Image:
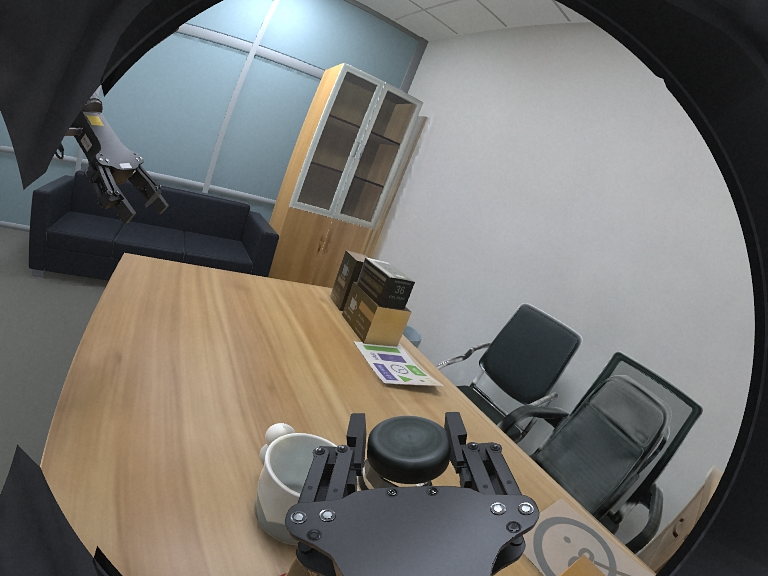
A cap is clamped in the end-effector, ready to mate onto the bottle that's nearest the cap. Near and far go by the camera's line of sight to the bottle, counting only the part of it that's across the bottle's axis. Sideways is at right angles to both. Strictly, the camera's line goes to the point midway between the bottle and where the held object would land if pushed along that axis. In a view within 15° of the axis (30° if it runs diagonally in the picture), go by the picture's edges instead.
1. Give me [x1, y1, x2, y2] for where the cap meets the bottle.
[330, 390, 490, 550]
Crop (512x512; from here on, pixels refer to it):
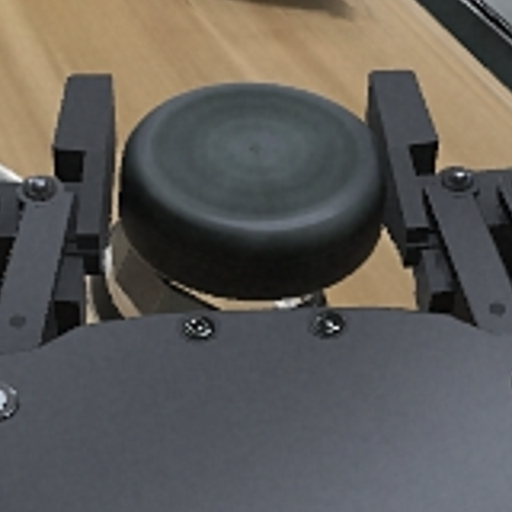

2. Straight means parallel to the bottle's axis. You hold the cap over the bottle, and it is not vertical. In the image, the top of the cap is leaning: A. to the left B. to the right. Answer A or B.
A

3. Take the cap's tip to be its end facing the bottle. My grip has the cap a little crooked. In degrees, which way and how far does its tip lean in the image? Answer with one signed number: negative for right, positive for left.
-18°

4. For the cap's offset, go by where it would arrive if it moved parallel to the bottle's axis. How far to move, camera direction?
1.8 mm away from the camera.

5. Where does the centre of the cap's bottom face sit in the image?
(251, 210)

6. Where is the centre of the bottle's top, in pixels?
(231, 239)

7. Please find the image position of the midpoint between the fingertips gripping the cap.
(241, 120)

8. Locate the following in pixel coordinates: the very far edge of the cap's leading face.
(288, 136)

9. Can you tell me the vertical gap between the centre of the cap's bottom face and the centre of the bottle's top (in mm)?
8.7

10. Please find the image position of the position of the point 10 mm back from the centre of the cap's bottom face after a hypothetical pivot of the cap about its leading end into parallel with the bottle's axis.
(276, 166)

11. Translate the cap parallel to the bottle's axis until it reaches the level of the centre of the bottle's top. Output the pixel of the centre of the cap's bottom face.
(230, 246)
